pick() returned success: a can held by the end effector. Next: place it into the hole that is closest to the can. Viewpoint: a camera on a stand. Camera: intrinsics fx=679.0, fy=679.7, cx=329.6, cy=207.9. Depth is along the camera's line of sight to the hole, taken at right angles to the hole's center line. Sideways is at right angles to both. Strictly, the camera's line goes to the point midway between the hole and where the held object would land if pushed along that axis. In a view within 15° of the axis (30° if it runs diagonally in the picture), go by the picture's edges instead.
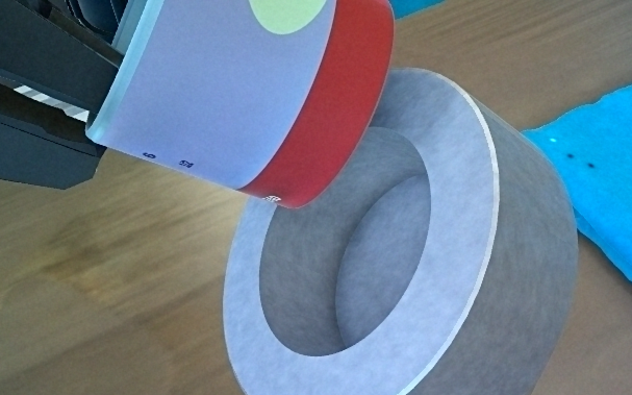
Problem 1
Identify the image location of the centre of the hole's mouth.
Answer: (335, 236)
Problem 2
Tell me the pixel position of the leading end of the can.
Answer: (328, 101)
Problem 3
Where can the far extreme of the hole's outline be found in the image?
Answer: (280, 198)
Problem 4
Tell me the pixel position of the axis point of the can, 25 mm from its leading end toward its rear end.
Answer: (247, 64)
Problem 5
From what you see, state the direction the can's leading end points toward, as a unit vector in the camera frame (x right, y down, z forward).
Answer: [0.85, 0.33, 0.41]
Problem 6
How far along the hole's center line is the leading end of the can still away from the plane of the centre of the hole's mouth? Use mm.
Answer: 13 mm
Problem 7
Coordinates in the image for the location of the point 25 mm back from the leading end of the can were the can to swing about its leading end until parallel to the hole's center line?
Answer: (258, 58)
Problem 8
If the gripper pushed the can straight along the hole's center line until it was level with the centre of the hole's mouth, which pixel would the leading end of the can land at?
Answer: (361, 121)
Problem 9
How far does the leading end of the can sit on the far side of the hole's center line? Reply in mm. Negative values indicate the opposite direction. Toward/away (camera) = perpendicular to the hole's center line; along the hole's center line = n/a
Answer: 15
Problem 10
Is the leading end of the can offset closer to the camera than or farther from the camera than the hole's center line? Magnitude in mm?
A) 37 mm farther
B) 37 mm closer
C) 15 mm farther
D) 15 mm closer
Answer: C
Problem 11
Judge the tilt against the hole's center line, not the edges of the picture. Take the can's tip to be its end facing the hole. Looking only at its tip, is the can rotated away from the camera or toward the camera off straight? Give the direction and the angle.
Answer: Toward the camera, 13°
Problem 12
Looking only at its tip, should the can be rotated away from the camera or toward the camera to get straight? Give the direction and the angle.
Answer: Away from the camera, 13°
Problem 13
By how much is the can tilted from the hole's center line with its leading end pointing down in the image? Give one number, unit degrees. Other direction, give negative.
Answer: -6
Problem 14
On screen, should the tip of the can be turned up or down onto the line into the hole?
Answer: down
